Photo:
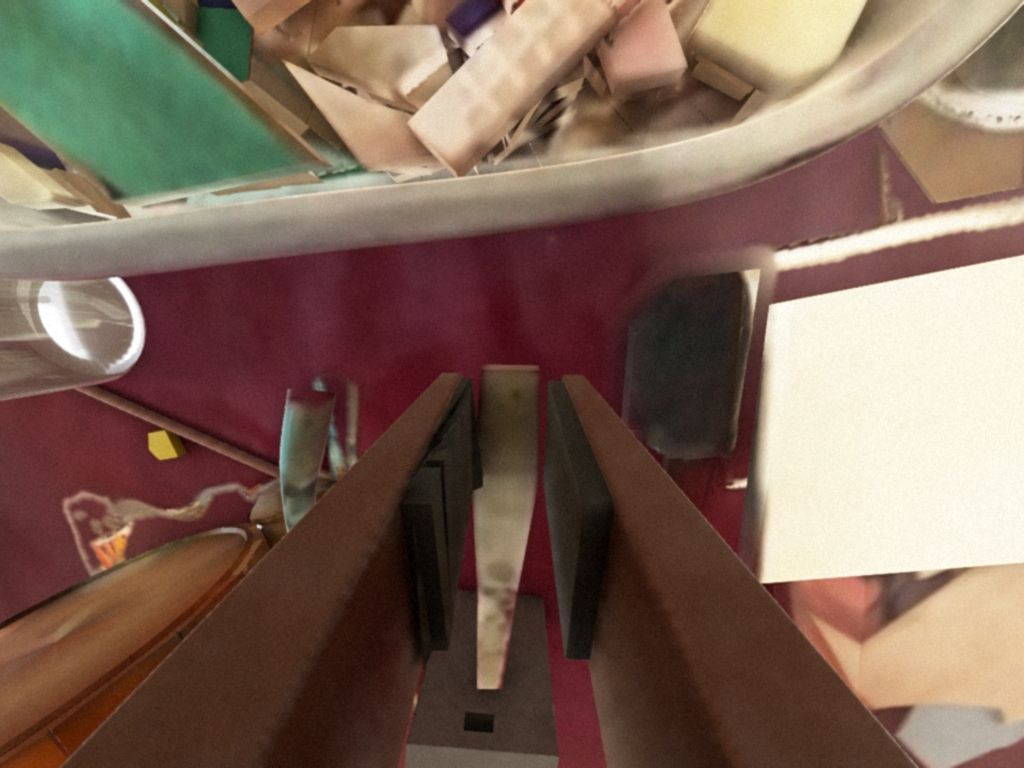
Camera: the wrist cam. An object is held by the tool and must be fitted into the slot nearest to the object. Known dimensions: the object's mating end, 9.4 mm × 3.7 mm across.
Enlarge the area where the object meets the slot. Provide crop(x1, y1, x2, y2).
crop(350, 558, 560, 768)
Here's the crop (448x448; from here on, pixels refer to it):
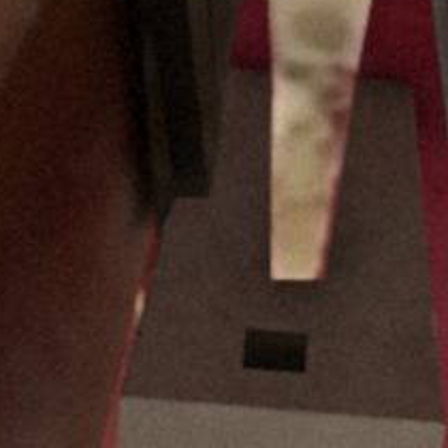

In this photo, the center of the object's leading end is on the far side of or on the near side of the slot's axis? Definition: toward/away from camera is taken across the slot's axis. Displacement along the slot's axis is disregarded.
far side

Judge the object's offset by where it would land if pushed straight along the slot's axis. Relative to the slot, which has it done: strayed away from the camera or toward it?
away

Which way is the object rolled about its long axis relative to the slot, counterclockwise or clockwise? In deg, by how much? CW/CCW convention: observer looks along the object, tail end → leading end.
counterclockwise, 1.6°

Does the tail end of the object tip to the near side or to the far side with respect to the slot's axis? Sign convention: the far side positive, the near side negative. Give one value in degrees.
-8.2

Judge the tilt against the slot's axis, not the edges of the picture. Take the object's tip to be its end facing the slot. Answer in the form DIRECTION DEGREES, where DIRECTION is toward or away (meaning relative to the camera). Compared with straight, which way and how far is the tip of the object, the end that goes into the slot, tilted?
away 8.2
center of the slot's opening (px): (275, 350)
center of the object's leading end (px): (298, 264)
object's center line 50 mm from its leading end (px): (312, 50)
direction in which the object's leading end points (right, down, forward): [-0.06, 0.94, 0.35]
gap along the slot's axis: 14.4 mm
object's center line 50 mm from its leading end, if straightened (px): (324, 7)
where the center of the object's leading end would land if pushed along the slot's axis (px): (292, 329)
